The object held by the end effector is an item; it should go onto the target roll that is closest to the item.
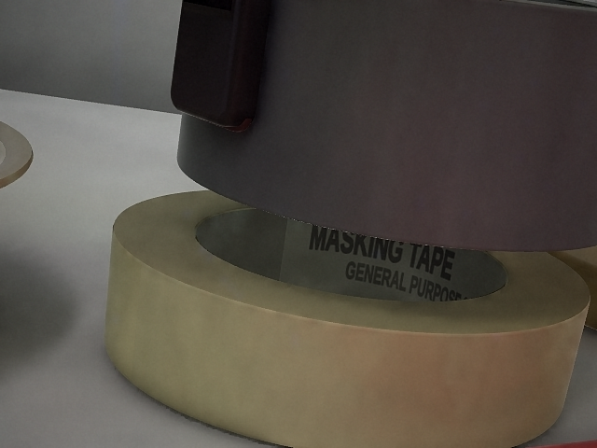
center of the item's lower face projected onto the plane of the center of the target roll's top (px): [386, 257]
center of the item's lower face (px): [397, 186]
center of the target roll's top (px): [351, 247]
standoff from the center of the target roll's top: 17 mm
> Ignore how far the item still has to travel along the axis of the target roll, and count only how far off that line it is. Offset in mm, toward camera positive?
5 mm
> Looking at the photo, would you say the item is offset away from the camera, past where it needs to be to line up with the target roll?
No
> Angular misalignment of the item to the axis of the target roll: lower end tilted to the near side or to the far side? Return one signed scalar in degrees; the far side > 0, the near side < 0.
0
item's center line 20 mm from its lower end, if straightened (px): [411, 101]
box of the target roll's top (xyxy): [113, 188, 592, 331]
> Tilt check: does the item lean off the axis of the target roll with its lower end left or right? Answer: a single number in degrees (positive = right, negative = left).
0
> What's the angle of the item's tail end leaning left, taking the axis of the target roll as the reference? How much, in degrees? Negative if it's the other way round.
0
